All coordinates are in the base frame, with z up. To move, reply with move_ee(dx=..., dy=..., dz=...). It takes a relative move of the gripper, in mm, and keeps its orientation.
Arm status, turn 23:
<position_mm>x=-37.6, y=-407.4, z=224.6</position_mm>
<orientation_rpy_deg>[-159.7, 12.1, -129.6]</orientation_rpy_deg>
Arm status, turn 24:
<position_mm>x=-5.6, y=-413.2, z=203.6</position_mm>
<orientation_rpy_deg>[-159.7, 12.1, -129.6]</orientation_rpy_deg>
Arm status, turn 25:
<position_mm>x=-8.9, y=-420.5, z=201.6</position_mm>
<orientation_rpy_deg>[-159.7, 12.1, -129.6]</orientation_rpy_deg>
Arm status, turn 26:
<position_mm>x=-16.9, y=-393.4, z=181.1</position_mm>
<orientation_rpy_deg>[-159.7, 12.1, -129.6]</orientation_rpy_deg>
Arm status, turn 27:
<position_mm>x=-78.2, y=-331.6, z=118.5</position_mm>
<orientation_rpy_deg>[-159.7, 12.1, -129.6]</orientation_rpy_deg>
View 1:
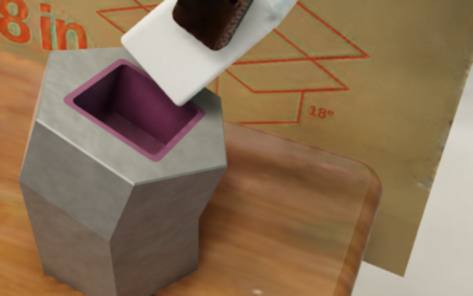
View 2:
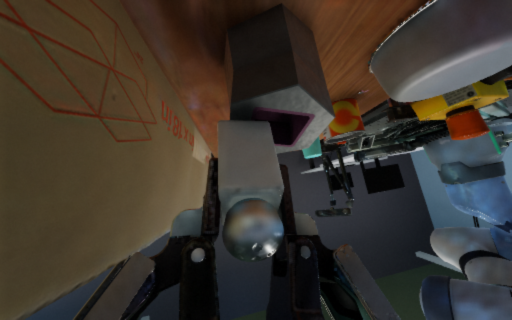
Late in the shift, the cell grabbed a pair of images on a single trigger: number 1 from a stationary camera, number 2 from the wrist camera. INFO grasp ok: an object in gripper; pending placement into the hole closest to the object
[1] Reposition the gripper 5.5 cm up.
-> move_ee(dx=0.0, dy=0.0, dz=55.0)
